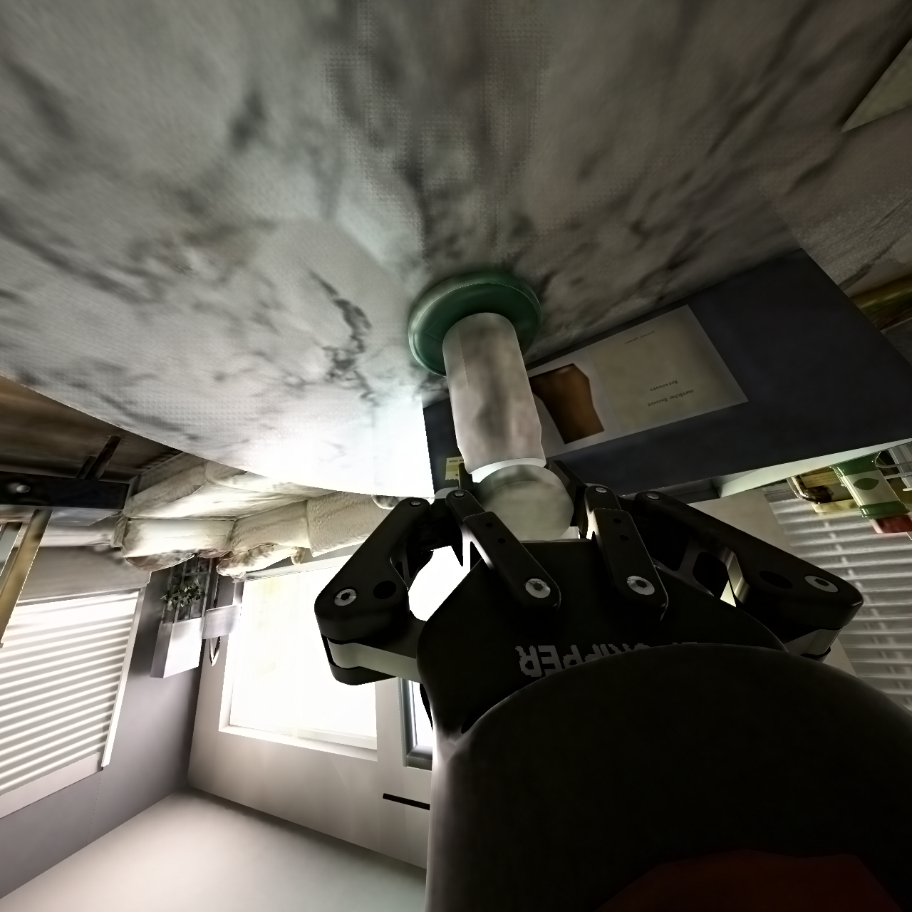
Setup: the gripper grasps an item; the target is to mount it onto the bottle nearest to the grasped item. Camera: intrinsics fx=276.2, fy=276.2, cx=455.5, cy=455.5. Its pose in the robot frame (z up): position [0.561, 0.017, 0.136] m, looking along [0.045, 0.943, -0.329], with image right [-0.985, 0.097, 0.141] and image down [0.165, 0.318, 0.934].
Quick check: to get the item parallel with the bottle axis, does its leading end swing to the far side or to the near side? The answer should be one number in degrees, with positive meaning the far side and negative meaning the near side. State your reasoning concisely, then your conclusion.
If it were straight, the item would be seen about 82° from end-on
It's seen about 45° from end-on
Its rear end leans 82 - 45 = 37° to the near side, so its leading end points to the far side
Answer: -37

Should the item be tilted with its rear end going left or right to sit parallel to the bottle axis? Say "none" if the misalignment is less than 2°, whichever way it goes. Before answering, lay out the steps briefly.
Leading end at [517, 502]
10 mm back along its center line: [521, 516]
If it were straight, that would be at [521, 521]
The difference has a component of 1.0 px right
At about 2.02 px/mm, that's 1.0 / 2.02 = 0.5 mm
Its rear end leans asin(0.5 / 10) = 3° that way, so its leading end points left
Answer: left

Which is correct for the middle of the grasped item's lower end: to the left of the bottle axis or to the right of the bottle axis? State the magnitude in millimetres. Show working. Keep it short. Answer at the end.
Leading end at [517, 502], bottle at [505, 471]
Gap along the axis ≈ 17.6 mm
Pushed straight on, it lands at [510, 470]
Its miss has a component of 4.3 px right
Scale that way ≈ 1.85 px/mm
Offset = 4.3 / 1.85 = 2.3 mm
Answer: 2.3 mm right

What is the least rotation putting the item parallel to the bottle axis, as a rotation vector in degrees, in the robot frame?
[-38, -2, 0]

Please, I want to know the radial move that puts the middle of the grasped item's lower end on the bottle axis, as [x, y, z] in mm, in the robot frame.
[2.3, 0.7, 0.0]

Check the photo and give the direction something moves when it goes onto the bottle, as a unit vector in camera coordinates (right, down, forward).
[-0.14, -0.93, 0.33]

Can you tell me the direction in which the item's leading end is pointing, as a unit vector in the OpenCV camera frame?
[-0.02, -0.55, 0.84]
